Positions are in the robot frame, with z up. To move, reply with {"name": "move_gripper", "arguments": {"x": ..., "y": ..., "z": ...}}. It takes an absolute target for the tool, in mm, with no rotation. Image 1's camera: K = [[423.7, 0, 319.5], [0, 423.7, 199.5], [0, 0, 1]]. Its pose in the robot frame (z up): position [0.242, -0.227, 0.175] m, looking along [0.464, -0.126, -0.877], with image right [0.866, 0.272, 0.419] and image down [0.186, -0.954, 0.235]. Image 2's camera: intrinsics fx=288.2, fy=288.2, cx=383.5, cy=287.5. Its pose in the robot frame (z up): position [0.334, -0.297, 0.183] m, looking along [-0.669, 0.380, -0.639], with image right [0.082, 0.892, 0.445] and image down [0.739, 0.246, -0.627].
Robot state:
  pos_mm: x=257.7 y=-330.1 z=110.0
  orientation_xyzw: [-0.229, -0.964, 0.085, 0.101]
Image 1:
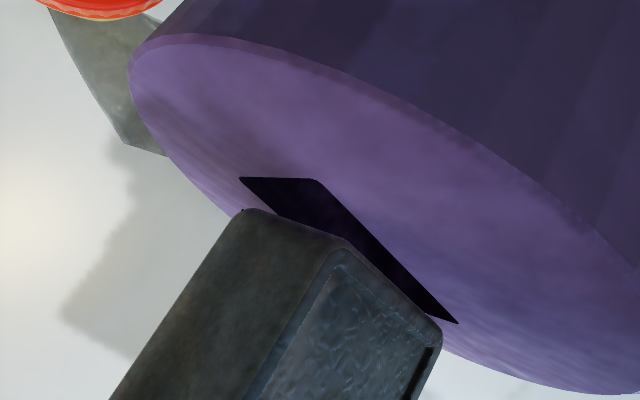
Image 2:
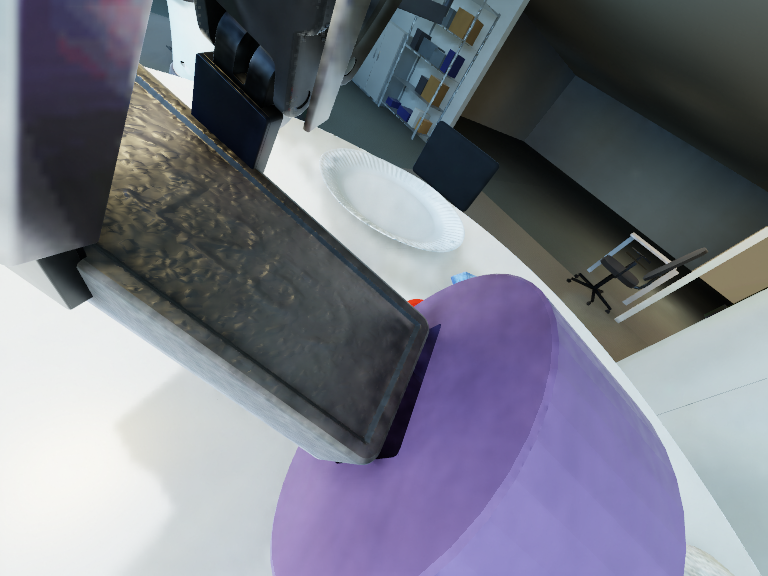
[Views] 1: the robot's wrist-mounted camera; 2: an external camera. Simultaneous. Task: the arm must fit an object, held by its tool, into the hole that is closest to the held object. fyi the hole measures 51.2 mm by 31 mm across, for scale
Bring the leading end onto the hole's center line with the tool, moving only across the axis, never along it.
{"name": "move_gripper", "arguments": {"x": 254.5, "y": -328.3, "z": 110.3}}
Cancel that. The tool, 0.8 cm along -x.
{"name": "move_gripper", "arguments": {"x": 249.7, "y": -330.1, "z": 110.0}}
